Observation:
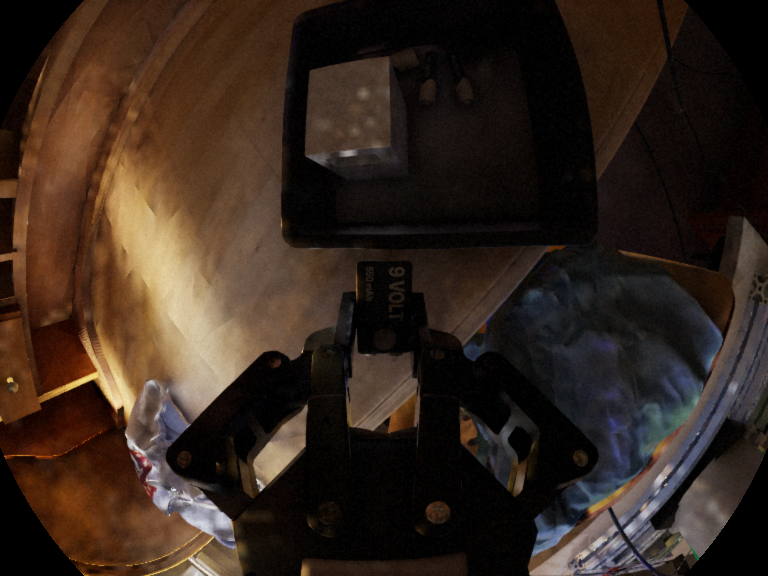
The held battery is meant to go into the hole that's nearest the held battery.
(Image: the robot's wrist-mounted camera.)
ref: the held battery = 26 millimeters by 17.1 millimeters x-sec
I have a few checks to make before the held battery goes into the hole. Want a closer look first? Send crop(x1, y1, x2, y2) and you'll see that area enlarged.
crop(200, 60, 570, 430)
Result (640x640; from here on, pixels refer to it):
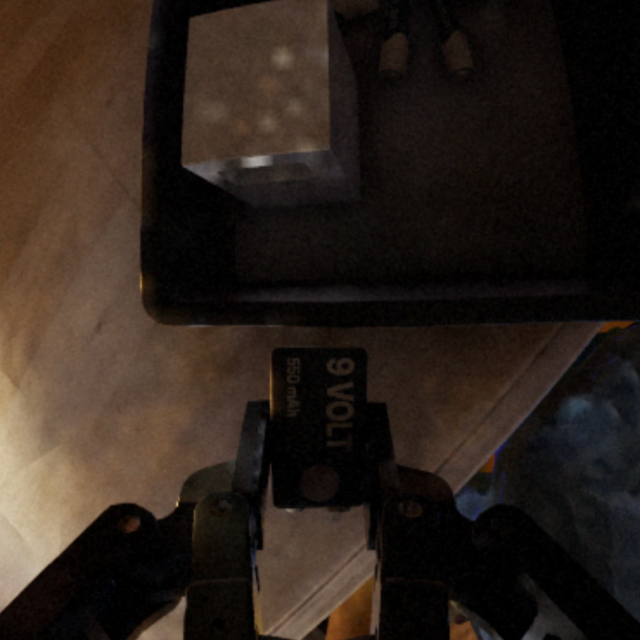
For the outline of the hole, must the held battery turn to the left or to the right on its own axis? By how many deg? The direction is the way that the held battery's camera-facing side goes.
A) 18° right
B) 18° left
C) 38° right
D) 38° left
B
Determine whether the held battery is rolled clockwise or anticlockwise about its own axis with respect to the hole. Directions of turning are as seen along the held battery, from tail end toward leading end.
clockwise
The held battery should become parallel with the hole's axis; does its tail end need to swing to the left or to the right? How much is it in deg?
right, 1°
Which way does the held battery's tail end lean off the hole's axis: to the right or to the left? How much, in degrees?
left, 1°
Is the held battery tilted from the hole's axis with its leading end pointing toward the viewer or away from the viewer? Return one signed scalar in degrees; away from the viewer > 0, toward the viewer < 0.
1
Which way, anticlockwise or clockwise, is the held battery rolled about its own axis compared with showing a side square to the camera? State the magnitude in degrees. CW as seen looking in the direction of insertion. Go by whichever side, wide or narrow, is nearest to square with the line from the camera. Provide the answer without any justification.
clockwise, 6°
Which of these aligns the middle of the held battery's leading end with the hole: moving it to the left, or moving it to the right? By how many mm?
left, 14 mm
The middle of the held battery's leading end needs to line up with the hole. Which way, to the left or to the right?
left
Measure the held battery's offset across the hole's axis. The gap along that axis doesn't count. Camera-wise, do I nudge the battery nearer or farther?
farther
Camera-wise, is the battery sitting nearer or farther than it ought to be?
nearer
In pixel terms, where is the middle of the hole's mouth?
(267, 174)
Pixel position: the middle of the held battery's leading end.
(317, 346)
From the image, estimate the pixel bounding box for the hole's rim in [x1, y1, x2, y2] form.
[214, 162, 317, 185]
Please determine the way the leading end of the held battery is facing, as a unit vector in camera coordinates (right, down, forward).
[0.01, -0.99, -0.15]
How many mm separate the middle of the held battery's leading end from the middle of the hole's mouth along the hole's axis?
52 mm
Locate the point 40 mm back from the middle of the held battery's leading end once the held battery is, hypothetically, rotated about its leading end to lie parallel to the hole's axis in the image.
(319, 482)
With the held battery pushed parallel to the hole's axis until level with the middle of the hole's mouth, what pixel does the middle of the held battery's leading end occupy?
(315, 163)
